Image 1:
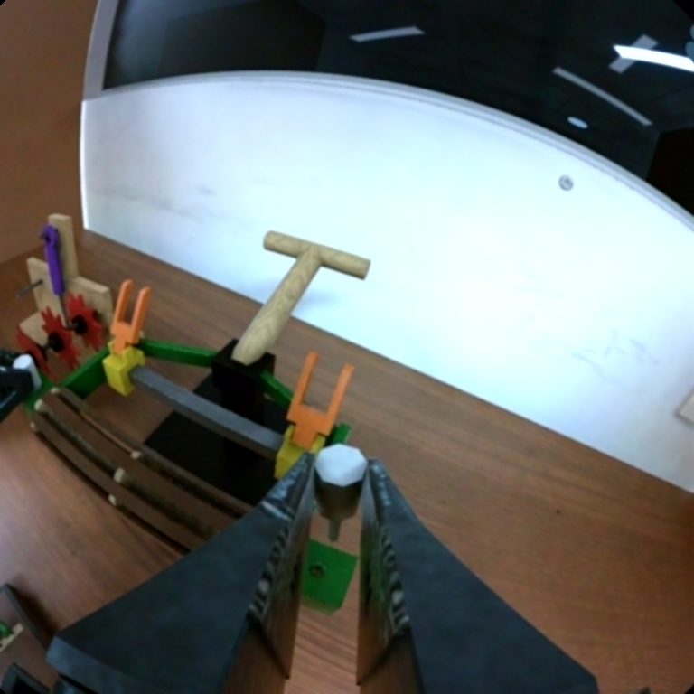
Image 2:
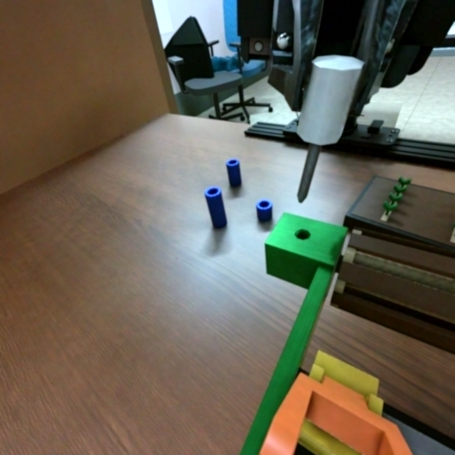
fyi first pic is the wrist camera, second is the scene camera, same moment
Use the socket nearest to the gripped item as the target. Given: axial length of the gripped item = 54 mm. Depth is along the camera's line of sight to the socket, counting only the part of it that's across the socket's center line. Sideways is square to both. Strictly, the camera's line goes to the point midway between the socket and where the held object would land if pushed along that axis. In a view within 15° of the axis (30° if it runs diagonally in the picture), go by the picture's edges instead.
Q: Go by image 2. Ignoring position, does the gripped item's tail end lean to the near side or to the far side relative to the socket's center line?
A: near side
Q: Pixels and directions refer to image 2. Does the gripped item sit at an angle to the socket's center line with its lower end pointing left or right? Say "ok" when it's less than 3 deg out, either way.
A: left
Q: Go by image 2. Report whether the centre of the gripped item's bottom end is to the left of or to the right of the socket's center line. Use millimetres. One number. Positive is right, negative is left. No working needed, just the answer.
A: -2
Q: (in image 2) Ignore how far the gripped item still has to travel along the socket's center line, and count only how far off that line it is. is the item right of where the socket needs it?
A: no
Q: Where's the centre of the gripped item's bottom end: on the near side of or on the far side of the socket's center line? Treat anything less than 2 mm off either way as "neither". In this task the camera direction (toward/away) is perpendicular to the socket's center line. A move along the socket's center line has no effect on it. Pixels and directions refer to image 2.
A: near side
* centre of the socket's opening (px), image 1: x=317, y=569
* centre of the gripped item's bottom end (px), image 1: x=333, y=540
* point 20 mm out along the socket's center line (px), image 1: x=324, y=557
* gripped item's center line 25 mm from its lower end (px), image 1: x=336, y=512
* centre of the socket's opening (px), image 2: x=302, y=234
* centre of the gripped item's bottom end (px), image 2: x=300, y=202
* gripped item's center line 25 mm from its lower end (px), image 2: x=313, y=152
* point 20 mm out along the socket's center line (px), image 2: x=305, y=205
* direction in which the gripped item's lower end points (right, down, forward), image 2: [0.02, 0.67, 0.74]
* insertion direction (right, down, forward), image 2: [0.15, 0.72, 0.68]
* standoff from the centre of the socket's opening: 26 mm
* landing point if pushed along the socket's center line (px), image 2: x=297, y=241
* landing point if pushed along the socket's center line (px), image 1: x=323, y=559
